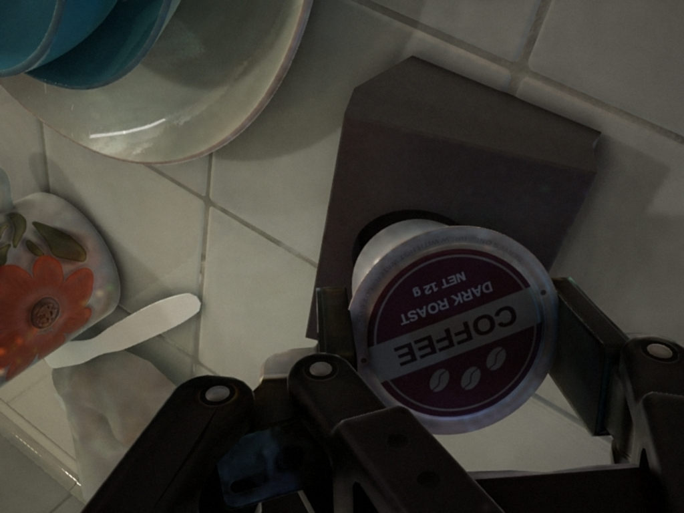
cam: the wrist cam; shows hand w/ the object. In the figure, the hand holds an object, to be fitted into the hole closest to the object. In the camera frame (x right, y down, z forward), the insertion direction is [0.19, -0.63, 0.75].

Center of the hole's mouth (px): (416, 263)
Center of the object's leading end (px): (414, 280)
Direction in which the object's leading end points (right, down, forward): [-0.10, -0.24, 0.97]
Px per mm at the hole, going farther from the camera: 2.5
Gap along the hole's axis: 9 mm
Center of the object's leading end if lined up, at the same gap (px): (412, 282)
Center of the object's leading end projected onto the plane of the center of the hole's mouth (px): (417, 261)
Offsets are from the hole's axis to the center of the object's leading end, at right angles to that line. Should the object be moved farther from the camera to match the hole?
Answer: Yes
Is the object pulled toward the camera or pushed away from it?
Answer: pulled
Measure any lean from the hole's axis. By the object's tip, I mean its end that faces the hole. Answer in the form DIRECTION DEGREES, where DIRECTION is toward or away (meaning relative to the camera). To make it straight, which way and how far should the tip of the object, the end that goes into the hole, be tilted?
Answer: toward 28
